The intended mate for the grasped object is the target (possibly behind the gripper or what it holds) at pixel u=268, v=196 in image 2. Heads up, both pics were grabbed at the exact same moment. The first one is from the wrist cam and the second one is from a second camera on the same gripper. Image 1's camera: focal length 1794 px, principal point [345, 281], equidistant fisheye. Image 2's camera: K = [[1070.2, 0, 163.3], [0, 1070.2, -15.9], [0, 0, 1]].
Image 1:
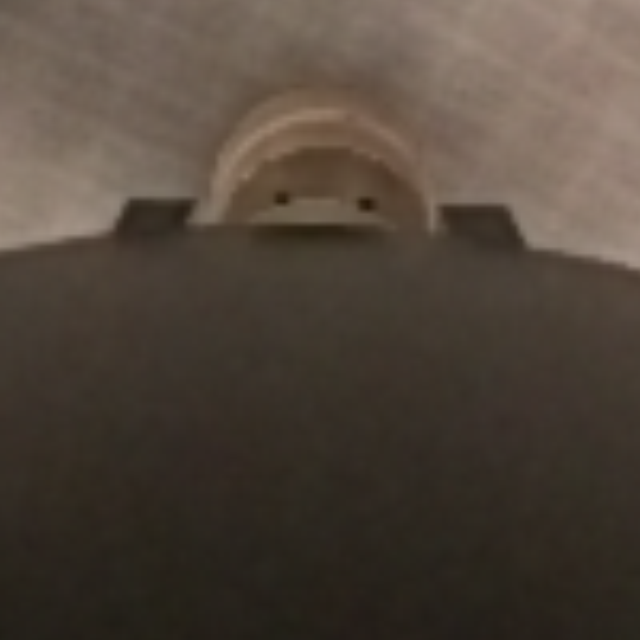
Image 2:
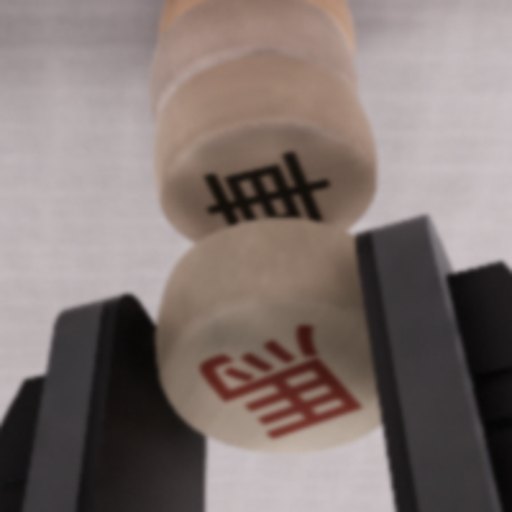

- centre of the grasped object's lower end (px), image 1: [316, 313]
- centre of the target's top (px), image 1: [323, 251]
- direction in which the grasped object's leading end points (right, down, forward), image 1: [0.00, -0.25, 0.97]
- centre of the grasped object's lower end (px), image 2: [280, 296]
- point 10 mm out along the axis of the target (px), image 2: [277, 274]
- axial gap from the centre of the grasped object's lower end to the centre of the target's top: 10.9 mm
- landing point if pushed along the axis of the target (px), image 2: [269, 211]
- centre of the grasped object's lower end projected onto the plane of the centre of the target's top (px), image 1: [316, 272]
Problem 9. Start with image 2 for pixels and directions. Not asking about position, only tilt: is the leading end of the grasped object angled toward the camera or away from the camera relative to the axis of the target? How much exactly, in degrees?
away, 8°
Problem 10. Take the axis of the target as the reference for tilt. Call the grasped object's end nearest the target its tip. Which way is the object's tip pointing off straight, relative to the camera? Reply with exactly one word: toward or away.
away
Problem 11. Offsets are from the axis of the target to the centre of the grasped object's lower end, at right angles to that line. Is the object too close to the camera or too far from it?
Too far
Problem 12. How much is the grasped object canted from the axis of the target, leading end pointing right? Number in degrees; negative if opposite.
3
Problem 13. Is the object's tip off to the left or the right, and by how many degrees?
The right, 3°
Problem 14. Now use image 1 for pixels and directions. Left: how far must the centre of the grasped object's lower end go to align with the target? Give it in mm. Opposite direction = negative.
-0.8
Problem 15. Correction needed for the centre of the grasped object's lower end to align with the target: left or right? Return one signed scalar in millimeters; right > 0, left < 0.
0.8
